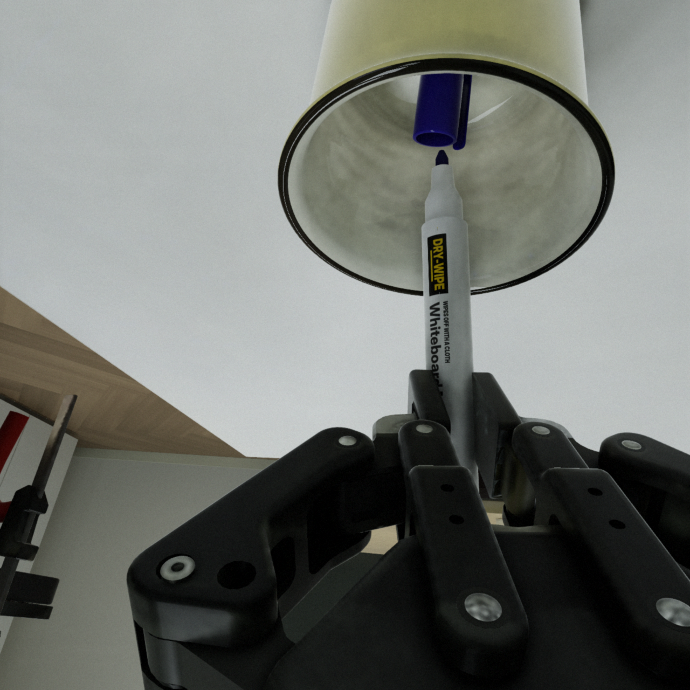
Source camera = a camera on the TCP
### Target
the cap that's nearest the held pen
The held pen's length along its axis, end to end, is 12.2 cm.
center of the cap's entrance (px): [434, 139]
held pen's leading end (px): [441, 150]
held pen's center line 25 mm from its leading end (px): [444, 217]
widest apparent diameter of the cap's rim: 37 px
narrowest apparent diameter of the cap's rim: 13 px
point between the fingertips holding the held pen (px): [448, 399]
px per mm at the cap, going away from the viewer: 1.0
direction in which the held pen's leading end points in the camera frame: [0.01, -0.98, 0.22]
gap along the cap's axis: 5.3 mm
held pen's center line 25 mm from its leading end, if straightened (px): [432, 222]
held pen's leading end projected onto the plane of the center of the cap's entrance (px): [443, 134]

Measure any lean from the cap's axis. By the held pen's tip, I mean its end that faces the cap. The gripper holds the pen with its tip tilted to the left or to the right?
The tip is tilted to the left.

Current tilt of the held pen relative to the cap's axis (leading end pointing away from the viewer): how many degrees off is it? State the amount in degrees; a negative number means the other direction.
+13.5

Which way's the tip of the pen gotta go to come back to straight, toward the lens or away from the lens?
Toward

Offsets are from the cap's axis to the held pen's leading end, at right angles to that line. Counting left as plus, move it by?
2.9 mm

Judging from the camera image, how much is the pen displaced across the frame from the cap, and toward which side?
2.9 mm toward the right

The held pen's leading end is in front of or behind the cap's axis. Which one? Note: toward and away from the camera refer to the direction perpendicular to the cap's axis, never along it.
in front
